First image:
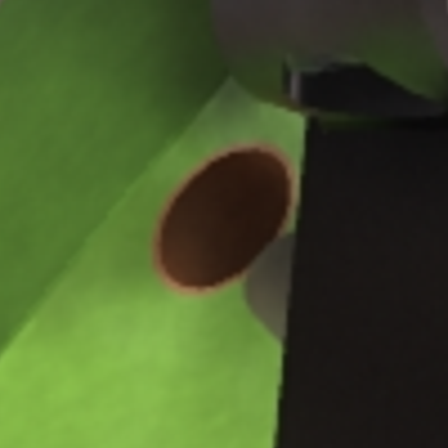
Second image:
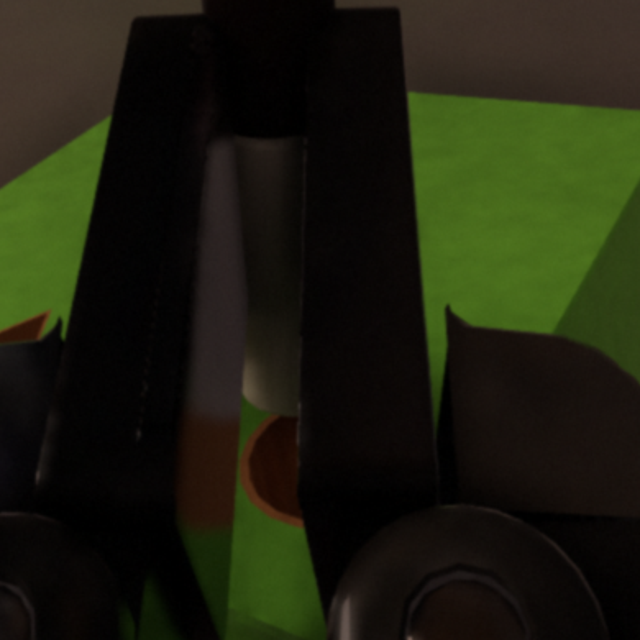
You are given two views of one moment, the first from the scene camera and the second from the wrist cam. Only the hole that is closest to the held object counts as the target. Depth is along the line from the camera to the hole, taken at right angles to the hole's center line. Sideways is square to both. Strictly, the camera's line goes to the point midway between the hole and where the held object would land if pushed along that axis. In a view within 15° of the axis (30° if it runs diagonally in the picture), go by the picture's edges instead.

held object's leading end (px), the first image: (289,271)
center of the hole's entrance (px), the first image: (226,221)
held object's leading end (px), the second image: (296,382)
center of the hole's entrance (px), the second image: (335,453)
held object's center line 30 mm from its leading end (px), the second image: (276,52)
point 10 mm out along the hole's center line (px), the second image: (316,359)
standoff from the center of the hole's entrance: 6.8 mm
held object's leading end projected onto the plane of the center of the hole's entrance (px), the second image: (309,444)
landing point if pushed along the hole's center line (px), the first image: (239,234)

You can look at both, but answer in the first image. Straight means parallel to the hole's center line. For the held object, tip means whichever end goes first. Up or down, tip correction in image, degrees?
Down 5°

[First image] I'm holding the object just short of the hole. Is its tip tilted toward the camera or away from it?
Away from the camera.

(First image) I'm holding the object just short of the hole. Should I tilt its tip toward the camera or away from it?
Toward the camera.

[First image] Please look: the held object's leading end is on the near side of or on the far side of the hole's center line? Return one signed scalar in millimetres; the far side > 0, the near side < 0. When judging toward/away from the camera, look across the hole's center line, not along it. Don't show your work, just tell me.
2.7

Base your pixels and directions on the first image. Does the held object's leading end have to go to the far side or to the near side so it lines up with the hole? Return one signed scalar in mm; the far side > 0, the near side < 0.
-2.7

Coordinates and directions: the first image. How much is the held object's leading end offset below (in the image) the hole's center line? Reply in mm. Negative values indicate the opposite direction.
0.2

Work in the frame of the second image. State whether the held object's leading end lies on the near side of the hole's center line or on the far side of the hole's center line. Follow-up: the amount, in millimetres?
far side, 1.8 mm

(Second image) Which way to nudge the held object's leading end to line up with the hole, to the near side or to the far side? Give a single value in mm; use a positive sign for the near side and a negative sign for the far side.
1.8
